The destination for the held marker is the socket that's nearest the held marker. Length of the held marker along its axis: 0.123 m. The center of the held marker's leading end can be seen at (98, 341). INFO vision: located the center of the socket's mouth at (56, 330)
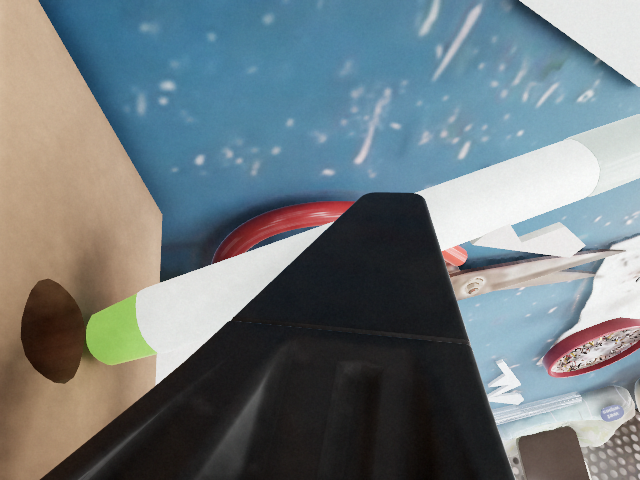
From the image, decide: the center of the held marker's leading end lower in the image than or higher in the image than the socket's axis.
Lower

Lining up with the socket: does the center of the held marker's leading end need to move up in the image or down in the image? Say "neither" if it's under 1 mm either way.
Up

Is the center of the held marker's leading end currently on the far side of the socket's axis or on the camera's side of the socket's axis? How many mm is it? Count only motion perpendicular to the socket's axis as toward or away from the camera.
Far side, 8.4 mm

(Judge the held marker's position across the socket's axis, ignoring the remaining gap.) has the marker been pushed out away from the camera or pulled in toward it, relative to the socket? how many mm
pushed out away from the camera, 8.4 mm

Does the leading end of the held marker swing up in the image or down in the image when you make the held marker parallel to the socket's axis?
Up
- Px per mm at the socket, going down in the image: 6.2
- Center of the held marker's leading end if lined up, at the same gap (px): (69, 327)
